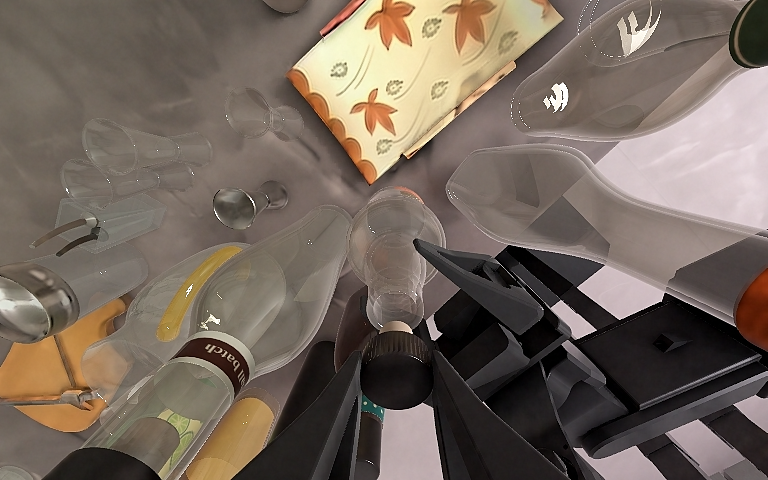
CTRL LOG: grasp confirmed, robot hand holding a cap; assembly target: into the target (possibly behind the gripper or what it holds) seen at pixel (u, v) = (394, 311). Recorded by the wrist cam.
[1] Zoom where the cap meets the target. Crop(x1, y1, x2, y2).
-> crop(350, 270, 480, 400)
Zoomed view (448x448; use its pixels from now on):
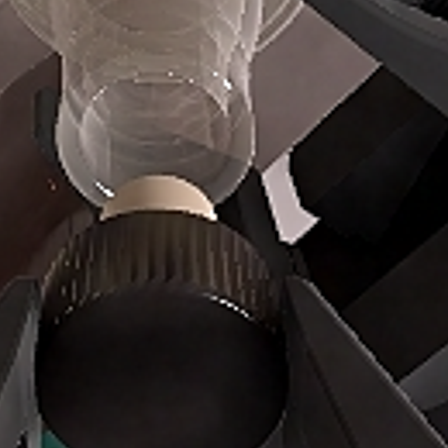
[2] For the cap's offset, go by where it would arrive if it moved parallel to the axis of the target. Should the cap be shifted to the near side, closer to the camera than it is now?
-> Yes
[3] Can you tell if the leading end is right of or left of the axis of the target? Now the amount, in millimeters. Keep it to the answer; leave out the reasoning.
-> 0 mm
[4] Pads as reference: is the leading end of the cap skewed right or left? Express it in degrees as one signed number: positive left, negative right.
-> -0.3
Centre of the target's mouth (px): (154, 142)
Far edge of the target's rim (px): (155, 206)
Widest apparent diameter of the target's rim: 153 px
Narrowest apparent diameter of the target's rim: 131 px
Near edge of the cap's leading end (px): (158, 170)
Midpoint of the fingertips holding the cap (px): (159, 320)
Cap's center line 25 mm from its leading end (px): (160, 373)
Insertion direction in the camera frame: [0.04, -0.32, 0.95]
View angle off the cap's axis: 39.3°
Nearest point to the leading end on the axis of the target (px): (154, 205)
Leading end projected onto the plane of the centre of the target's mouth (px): (157, 153)
